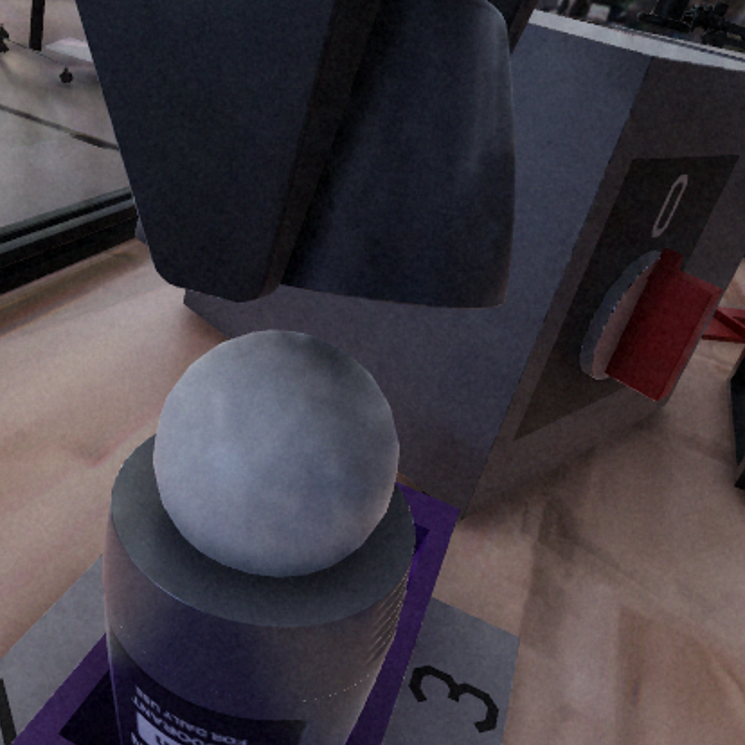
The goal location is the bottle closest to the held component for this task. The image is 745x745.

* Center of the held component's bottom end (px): (319, 264)
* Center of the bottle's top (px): (301, 348)
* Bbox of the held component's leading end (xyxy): [135, 229, 504, 309]
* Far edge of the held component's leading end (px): (326, 248)
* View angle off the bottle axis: 63°
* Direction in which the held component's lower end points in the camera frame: [-0.17, 0.96, 0.21]
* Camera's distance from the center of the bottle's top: 10.0 cm
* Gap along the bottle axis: 11.7 mm
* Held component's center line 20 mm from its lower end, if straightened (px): (360, 101)
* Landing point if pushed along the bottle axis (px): (298, 346)
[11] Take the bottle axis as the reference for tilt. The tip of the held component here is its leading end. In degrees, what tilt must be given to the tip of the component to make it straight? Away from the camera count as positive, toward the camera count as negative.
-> +15°
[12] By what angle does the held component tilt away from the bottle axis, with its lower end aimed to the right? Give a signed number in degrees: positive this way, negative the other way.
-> 4
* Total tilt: 15°
